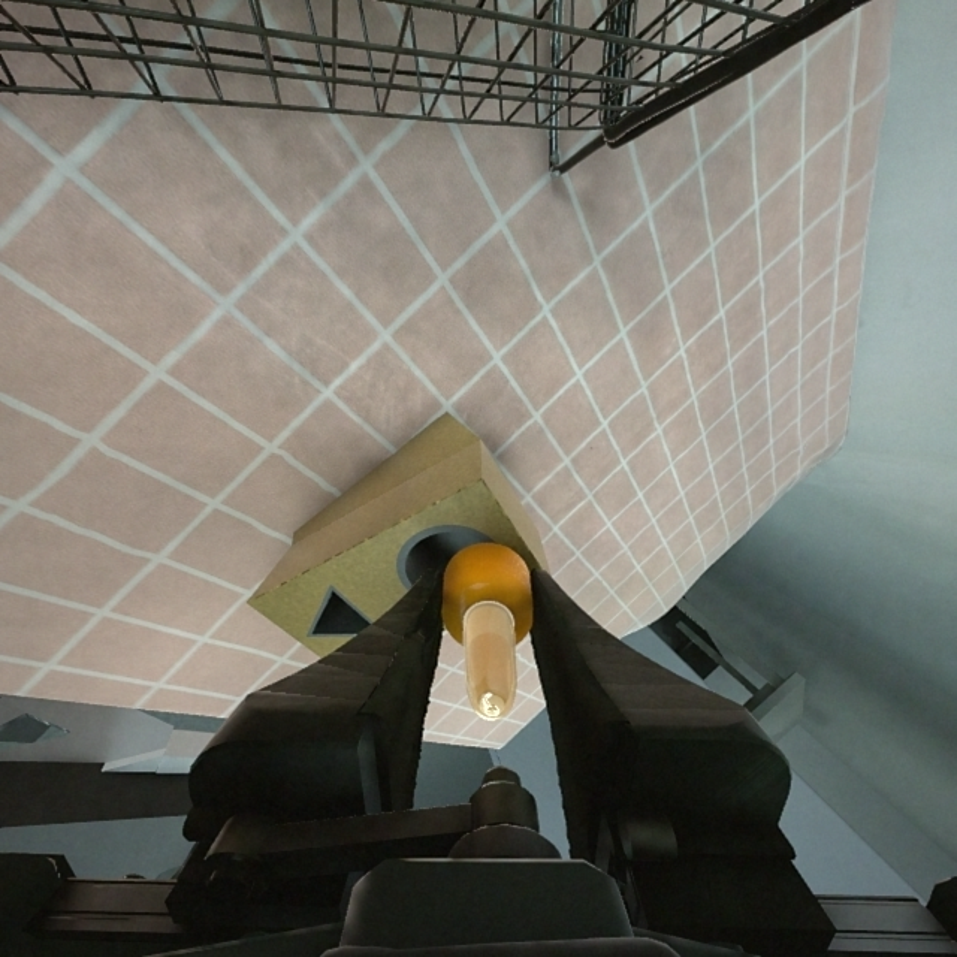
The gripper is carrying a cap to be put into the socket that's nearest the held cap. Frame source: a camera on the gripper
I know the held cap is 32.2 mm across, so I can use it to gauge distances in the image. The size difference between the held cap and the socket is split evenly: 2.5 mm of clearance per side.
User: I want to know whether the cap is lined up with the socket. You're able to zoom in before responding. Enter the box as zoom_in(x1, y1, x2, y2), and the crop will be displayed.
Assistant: zoom_in(270, 430, 630, 790)
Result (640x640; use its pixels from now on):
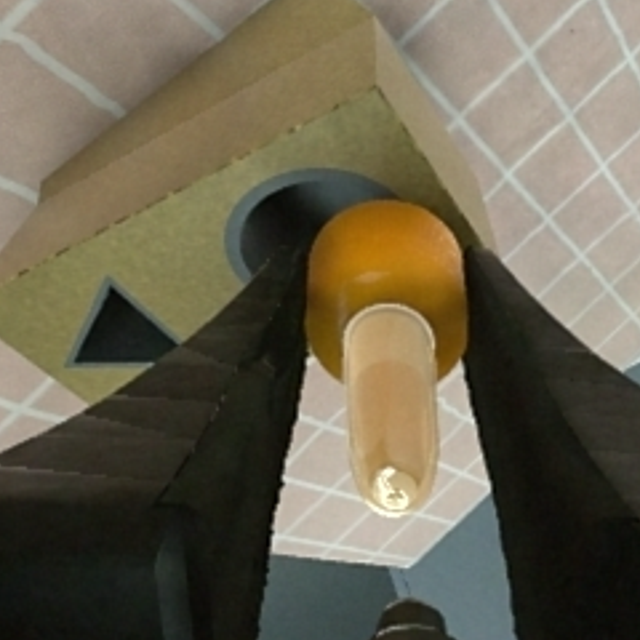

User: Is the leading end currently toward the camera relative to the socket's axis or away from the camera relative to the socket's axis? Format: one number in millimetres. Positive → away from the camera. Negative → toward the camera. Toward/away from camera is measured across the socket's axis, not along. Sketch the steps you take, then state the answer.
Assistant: Leading end at (385, 267), socket at (323, 248)
Gap along the axis ≈ 6.5 mm
Pushed straight in, it lands at (384, 245)
Its miss has a component of 4.2 px toward the camera
Scale that way ≈ 3.37 px/mm
Offset = 4.2 / 3.37 = 1.2 mm
=> -1.2

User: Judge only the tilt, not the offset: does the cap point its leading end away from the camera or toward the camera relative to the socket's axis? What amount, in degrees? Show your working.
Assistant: Leading end at (385, 267)
50 mm back along its center line: (398, 500)
If it were straight, that would be at (396, 552)
The difference has a component of 42.6 px toward the camera
At about 4.04 px/mm, that's 42.6 / 4.04 = 10.5 mm
Its tail end leans asin(10.5 / 50) = 12° that way, so its leading end points away from the camera
=> 12° away
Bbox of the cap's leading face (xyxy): [309, 198, 460, 331]
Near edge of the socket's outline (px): (322, 180)
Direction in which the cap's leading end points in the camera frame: [-0.01, -0.27, 0.96]
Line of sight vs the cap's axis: 34°
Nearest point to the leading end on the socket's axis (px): (321, 270)
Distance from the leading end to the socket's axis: 13.6 mm
